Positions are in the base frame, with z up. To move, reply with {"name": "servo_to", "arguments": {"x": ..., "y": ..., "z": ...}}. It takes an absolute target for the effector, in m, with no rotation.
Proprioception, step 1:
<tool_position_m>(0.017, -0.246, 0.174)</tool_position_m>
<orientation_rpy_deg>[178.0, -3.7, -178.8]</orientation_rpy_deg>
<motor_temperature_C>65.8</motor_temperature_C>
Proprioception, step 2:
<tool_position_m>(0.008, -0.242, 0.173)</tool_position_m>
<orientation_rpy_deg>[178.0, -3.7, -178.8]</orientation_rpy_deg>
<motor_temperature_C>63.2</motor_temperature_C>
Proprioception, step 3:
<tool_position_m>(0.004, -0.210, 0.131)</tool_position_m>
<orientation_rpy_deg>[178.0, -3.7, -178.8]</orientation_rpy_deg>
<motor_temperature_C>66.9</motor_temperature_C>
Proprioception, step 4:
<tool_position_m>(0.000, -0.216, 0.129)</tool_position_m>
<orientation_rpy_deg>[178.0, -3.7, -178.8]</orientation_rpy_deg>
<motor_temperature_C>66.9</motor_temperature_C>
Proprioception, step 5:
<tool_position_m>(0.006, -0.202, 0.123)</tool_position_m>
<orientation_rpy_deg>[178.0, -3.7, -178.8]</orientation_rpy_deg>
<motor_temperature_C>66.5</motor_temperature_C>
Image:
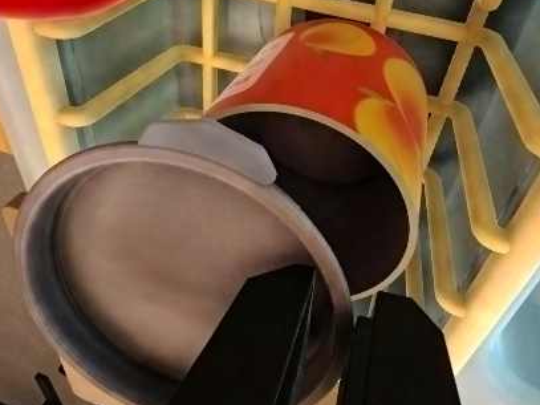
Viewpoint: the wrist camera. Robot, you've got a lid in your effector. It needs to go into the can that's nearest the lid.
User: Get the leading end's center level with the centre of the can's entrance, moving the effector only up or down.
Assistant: {"name": "servo_to", "arguments": {"x": 0.006, "y": -0.202, "z": 0.093}}
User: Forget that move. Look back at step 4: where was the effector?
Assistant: (0.000, -0.216, 0.129)
